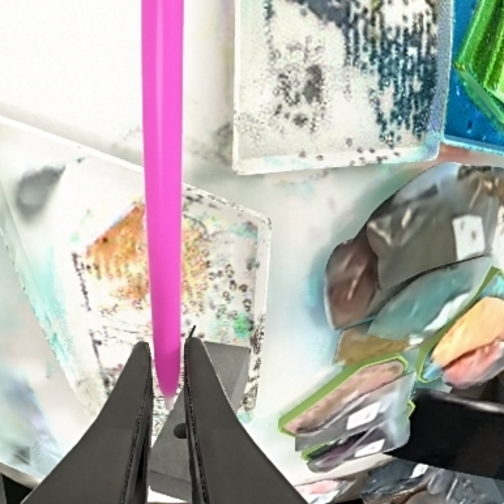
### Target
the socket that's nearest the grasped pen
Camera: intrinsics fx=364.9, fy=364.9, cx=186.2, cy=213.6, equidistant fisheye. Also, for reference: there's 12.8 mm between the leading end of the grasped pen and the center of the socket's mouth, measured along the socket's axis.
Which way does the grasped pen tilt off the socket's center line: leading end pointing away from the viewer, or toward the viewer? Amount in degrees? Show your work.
If it were straight, the grasped pen would be seen about 37° from end-on
It's seen about 31° from end-on
Its rear end leans 37 - 31 = 6° toward the viewer, so its leading end points away from the viewer
Answer: 6° away
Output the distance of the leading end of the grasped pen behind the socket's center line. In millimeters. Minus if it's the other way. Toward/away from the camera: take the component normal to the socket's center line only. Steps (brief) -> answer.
Leading end at (169, 407), socket at (183, 430)
Gap along the axis ≈ 12.8 mm
Pushed straight in, it lands at (174, 427)
Its miss has a component of 4.8 px away from the viewer
Scale that way ≈ 2.29 px/mm
Offset = 4.8 / 2.29 = 2.1 mm
Answer: 2.1
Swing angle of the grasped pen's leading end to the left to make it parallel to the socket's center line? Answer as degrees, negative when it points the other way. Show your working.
Leading end at (169, 407)
50 mm back along its center line: (165, 294)
If it were straight, that would be at (142, 281)
The difference has a component of 20.0 px to the right
At about 4.24 px/mm, that's 20.0 / 4.24 = 4.7 mm
Its rear end leans asin(4.7 / 50) = 5° that way, so its leading end points to the left
Answer: -5
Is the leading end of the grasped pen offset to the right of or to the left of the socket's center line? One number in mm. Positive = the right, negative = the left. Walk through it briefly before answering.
Leading end at (169, 407), socket at (183, 430)
Gap along the axis ≈ 12.8 mm
Pushed straight in, it lands at (174, 427)
Its miss has a component of 8.1 px to the left
Scale that way ≈ 2.9 px/mm
Offset = 8.1 / 2.9 = 2.8 mm
Answer: -2.8
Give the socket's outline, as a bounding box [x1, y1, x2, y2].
[173, 422, 193, 439]
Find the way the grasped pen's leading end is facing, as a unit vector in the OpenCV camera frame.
[-0.01, 0.88, 0.48]
